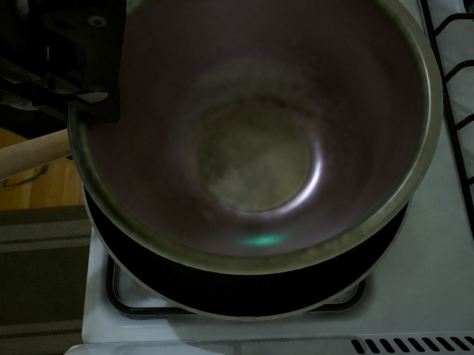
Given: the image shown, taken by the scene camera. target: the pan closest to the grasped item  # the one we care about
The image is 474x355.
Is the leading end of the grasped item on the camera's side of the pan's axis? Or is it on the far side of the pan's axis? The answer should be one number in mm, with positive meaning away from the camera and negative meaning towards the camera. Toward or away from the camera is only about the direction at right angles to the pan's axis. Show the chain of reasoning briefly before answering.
Lower end at (253, 157), pan at (247, 143)
Gap along the axis ≈ 33.6 mm
Pushed straight in, it lands at (252, 173)
Its miss has a component of 30.0 px towards the camera
Scale that way ≈ 1.18 px/mm
Offset = 30.0 / 1.18 = 25.4 mm
Answer: -25.4

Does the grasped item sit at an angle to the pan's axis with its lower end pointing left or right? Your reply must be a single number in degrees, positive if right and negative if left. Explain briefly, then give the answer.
Lower end at (253, 157)
50 mm back along its center line: (251, 123)
If it were straight, that would be at (255, 124)
The difference has a component of 4.6 px left
At about 1.75 px/mm, that's 4.6 / 1.75 = 2.6 mm
Its top leans asin(2.6 / 50) = 3° that way, so its lower end points right
Answer: +3

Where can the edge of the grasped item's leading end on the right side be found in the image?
(318, 158)

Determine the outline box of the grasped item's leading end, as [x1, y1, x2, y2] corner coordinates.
[190, 101, 318, 220]
